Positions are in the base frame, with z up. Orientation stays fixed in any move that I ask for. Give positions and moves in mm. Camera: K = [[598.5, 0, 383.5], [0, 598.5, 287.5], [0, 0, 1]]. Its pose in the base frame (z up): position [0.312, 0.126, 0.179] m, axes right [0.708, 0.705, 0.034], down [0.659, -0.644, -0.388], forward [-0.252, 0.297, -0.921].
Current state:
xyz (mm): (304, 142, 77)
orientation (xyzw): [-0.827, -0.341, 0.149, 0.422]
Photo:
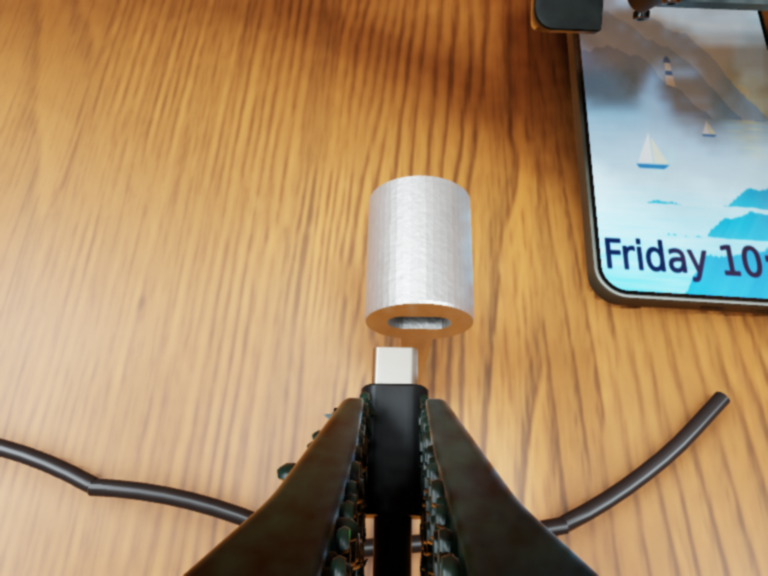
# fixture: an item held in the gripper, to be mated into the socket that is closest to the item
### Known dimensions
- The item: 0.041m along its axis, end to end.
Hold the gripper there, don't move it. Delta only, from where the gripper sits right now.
(0, 0, 0)
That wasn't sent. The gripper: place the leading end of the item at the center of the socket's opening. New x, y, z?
(302, 151, 70)
